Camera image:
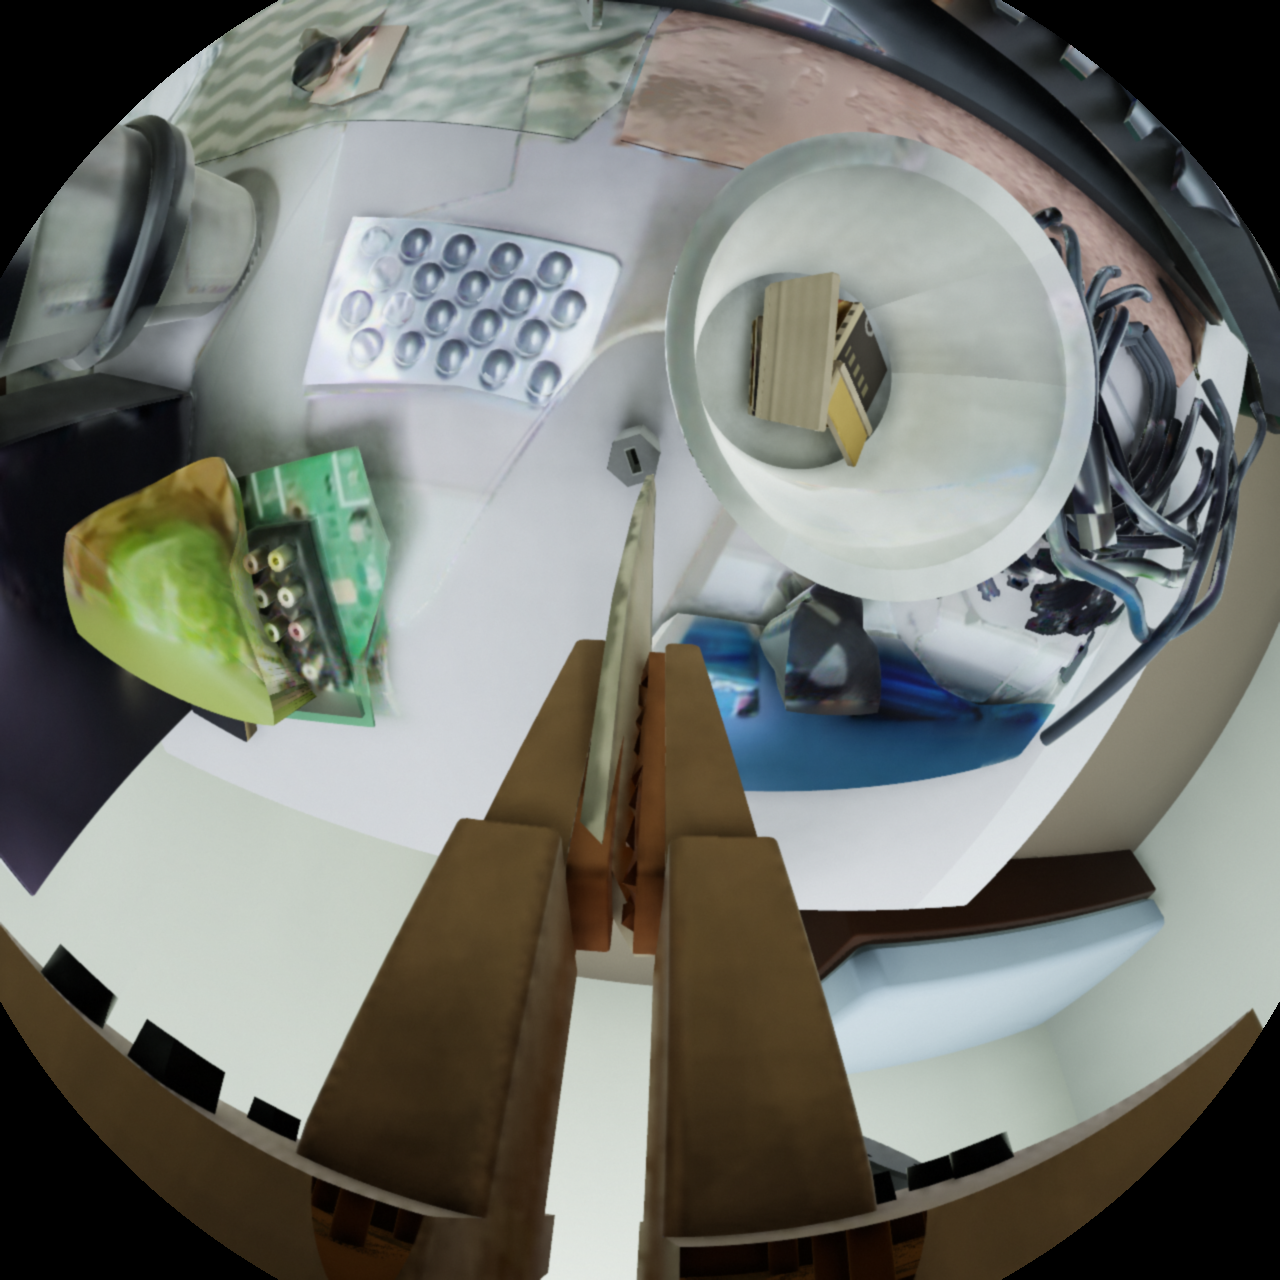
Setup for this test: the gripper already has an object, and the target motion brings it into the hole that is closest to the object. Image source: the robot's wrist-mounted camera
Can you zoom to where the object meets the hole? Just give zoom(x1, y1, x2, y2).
zoom(590, 420, 700, 530)
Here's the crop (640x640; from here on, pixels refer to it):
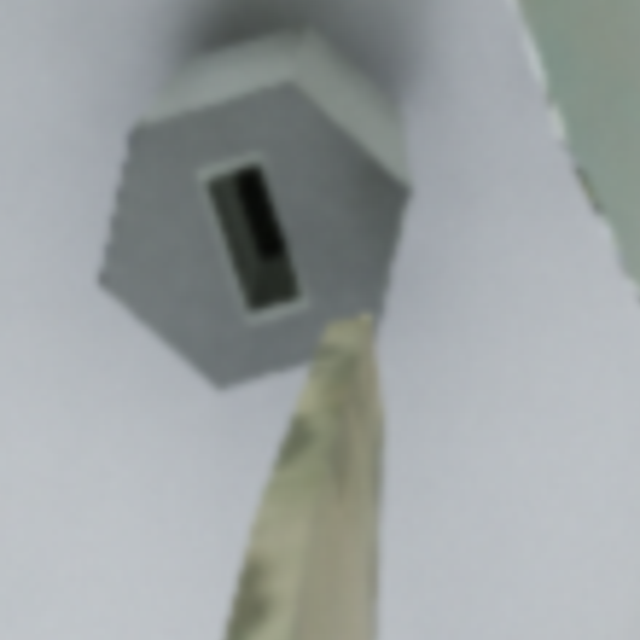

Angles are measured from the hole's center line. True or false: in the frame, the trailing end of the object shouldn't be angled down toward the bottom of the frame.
True

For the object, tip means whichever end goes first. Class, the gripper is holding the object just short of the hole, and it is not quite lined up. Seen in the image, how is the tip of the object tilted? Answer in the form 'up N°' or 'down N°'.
up 7°

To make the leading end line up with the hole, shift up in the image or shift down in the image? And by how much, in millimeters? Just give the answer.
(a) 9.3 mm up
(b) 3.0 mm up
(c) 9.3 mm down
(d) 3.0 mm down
b

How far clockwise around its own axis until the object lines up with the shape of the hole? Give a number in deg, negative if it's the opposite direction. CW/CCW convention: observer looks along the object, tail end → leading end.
-5

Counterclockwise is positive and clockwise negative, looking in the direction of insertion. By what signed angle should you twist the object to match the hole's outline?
+5°

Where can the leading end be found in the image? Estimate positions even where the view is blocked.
(351, 331)

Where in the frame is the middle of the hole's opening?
(253, 238)

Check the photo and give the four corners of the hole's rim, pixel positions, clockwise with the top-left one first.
(204, 180), (259, 163), (302, 297), (248, 313)

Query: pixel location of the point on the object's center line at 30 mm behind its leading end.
(327, 589)

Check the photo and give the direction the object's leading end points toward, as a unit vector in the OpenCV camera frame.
[0.05, -0.59, 0.81]

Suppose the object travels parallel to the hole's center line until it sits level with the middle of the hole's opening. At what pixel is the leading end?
(352, 302)

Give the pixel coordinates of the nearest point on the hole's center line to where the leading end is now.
(247, 263)

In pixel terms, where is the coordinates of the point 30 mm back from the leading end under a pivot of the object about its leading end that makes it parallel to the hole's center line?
(346, 483)

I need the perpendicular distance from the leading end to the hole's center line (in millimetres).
5.5 mm
